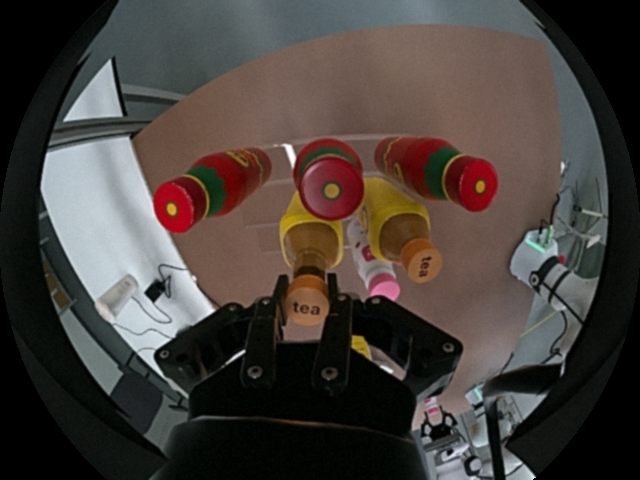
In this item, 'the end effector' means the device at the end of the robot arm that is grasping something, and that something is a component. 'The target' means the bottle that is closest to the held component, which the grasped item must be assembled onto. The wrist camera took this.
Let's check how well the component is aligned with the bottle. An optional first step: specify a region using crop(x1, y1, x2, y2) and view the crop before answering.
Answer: crop(280, 240, 380, 340)
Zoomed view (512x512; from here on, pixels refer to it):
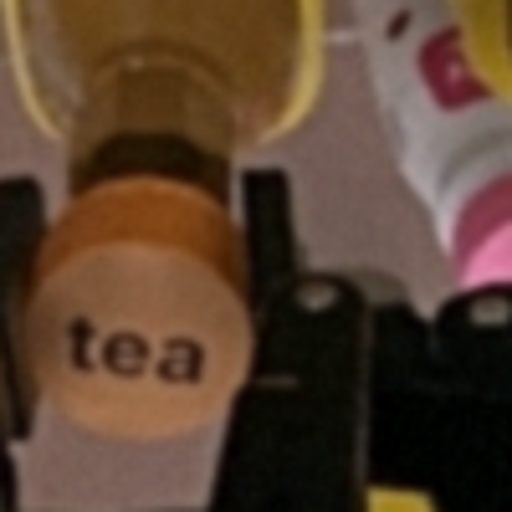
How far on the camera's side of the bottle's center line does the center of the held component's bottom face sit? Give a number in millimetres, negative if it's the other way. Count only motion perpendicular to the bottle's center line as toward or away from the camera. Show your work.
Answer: Leading end at (146, 269), bottle at (149, 192)
Gap along the axis ≈ 7.3 mm
Pushed straight on, it lands at (148, 239)
Its miss has a component of 46.5 px away from the camera
Scale that way ≈ 5.38 px/mm
Offset = 46.5 / 5.38 = 8.6 mm
So: -8.6
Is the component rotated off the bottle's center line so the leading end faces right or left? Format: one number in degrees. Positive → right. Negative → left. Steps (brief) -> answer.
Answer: Leading end at (146, 269)
20 mm back along its center line: (137, 345)
If it were straight, that would be at (140, 365)
The difference has a component of 3.7 px left
At about 7.68 px/mm, that's 3.7 / 7.68 = 0.5 mm
Its rear end leans asin(0.5 / 20) = 1° that way, so its leading end points right
So: 1
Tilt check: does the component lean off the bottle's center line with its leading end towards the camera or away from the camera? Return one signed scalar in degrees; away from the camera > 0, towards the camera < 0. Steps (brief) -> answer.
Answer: Leading end at (146, 269)
20 mm back along its center line: (137, 345)
If it were straight, that would be at (140, 365)
The difference has a component of 18.1 px towards the camera
At about 5.46 px/mm, that's 18.1 / 5.46 = 3.3 mm
Its rear end leans asin(3.3 / 20) = 9° that way, so its leading end points away from the camera
So: 9
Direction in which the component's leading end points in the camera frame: [0.01, -0.28, 0.96]
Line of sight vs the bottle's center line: 36 degrees
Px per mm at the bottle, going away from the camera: 5.5
